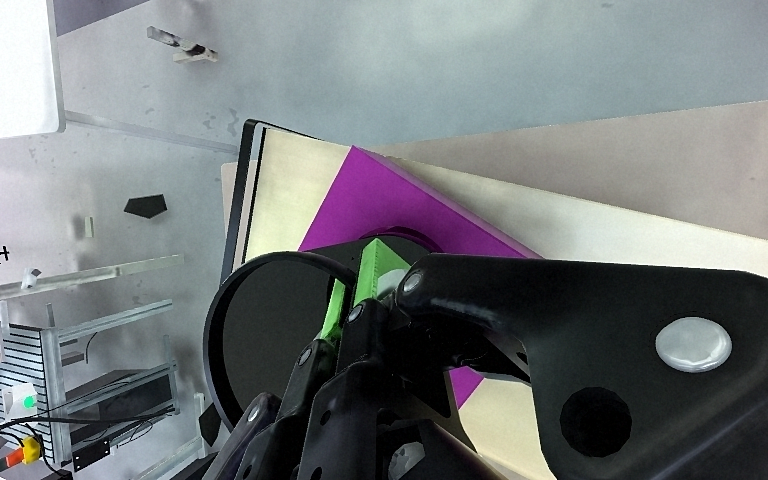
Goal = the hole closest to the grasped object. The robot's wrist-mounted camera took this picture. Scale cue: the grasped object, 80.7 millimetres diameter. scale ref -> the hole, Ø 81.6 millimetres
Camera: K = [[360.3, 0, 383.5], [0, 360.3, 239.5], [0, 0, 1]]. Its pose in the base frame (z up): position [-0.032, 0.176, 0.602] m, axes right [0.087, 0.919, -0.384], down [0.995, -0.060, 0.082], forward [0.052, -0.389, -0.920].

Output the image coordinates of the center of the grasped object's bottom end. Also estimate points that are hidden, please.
x=393, y=301
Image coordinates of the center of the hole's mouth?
x=394, y=290
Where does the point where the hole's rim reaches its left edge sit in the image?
x=338, y=285
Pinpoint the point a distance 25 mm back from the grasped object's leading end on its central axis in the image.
x=376, y=312
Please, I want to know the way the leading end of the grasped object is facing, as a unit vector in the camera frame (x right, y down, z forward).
[0.38, -0.08, 0.92]
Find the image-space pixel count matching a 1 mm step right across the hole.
1.5
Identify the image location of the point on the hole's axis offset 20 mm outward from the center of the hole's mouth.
x=382, y=297
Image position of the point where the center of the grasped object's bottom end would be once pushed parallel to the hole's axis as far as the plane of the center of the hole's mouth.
x=403, y=294
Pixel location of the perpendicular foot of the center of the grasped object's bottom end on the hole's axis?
x=383, y=296
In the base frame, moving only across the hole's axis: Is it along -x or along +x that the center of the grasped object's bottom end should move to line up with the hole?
-x
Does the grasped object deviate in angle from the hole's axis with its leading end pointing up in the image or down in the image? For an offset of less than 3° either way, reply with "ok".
ok
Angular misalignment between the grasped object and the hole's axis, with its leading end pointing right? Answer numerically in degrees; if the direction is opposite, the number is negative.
0
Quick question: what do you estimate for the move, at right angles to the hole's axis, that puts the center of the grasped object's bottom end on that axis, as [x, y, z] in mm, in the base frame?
[-2.6, -5.9, 0.0]
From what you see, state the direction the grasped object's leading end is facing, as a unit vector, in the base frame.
[0.00, -0.01, -1.00]
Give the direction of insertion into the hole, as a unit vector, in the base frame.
[0.00, 0.00, -1.00]
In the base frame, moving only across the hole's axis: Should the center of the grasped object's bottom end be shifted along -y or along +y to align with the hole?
-y
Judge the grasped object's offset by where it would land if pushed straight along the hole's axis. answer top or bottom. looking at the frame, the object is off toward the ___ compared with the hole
bottom
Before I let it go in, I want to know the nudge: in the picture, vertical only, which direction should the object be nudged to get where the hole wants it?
Up
